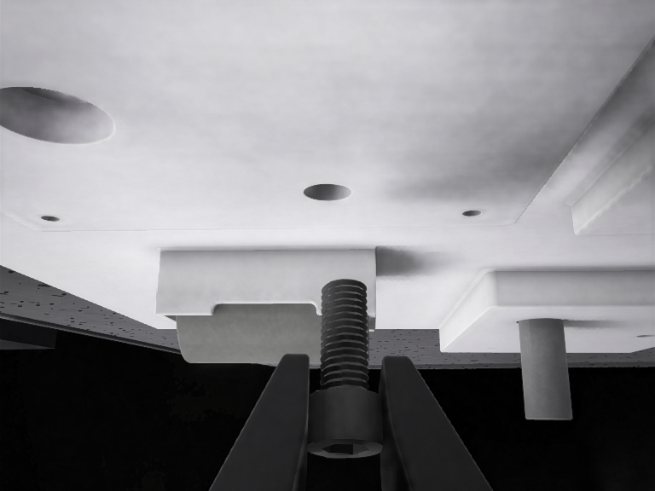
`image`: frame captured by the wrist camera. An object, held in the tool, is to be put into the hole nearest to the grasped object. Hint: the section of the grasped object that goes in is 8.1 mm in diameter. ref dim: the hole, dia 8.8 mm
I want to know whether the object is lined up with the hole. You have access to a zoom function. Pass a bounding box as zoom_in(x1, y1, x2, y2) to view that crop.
zoom_in(170, 80, 570, 480)
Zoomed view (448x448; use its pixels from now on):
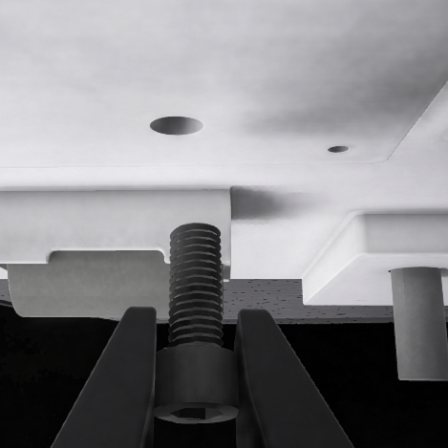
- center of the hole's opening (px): x=176, y=126
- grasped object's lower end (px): x=195, y=233
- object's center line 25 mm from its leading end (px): x=196, y=390
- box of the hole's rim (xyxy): [150, 117, 202, 135]
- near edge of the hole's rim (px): x=176, y=117
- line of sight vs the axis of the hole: 70°
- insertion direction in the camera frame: [0.01, -0.96, 0.27]
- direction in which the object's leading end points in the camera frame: [0.01, -0.86, 0.52]
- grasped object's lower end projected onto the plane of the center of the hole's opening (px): x=195, y=126
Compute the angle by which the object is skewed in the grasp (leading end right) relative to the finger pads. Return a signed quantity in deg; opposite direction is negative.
0
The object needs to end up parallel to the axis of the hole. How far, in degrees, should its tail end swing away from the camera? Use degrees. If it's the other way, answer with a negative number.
16
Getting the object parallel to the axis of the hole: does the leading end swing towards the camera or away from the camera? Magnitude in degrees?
towards, 16°
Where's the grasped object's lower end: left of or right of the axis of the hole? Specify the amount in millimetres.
right, 3 mm
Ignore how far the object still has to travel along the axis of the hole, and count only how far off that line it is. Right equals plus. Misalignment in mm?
3 mm
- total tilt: 16°
